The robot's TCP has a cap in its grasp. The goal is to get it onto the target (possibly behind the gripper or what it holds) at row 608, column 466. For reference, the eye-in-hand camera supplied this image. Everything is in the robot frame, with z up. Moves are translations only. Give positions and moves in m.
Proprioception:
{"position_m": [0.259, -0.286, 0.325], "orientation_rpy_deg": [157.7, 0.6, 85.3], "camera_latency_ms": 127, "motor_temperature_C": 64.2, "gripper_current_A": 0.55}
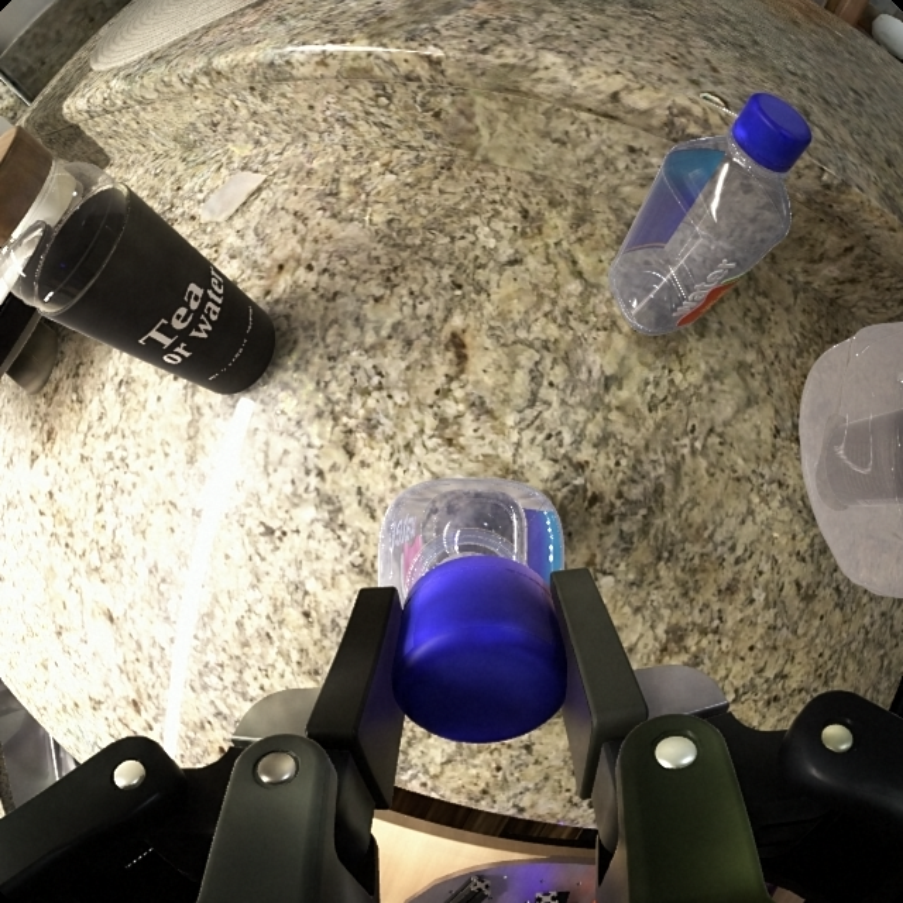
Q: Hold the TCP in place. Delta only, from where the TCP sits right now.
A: [0.000, 0.000, 0.000]
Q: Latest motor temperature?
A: 64.2 C
